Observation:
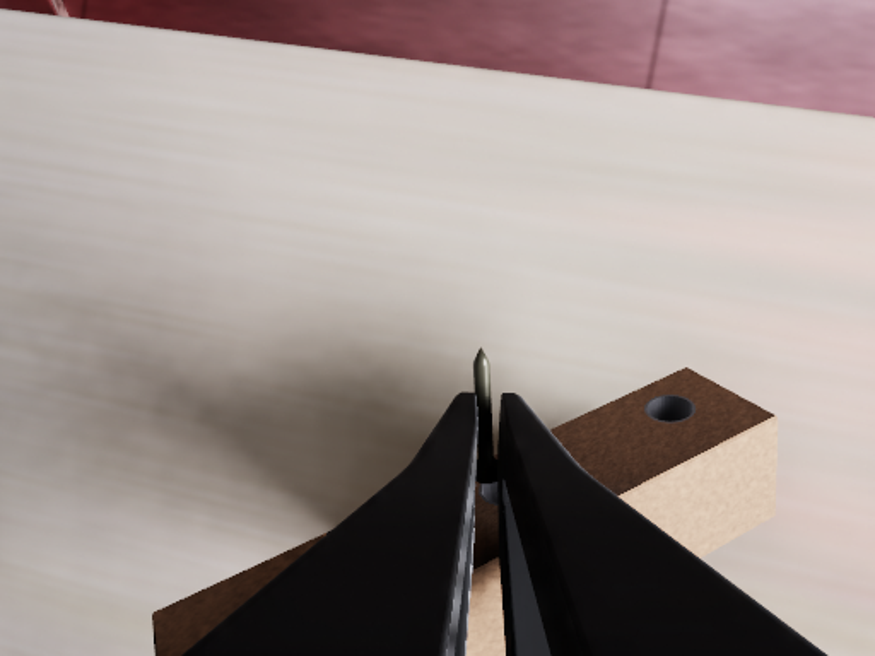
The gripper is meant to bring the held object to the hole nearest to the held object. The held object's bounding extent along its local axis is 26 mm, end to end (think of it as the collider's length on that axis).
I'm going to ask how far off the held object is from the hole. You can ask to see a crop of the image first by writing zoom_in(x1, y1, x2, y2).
zoom_in(360, 330, 630, 600)
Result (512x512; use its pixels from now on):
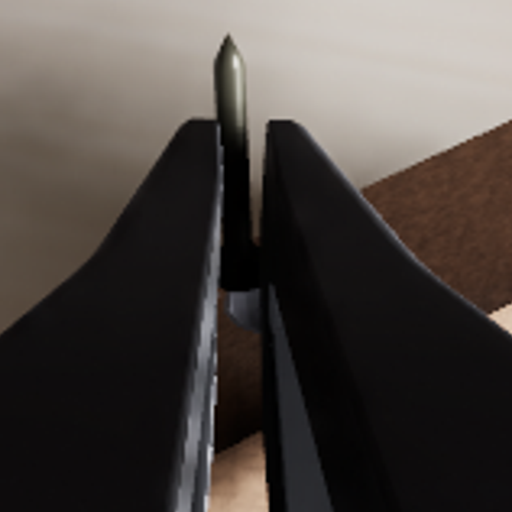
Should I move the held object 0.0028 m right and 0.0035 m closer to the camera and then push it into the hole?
No. That move goes the wrong way. Swing the held object's rear end 7° left, pivoting on its leading end. Move the held object 0.0028 m right and 0.0035 m farther from the camera. Then slide it straight in.
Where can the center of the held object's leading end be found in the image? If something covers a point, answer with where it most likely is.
[238, 271]
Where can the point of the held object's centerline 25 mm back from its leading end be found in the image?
[227, 38]
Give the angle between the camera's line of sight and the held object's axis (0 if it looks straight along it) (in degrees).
50°
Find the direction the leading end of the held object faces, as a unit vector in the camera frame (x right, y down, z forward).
[0.07, 0.88, 0.47]
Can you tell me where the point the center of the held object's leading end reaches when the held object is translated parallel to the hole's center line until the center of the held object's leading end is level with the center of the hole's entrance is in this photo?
[250, 328]
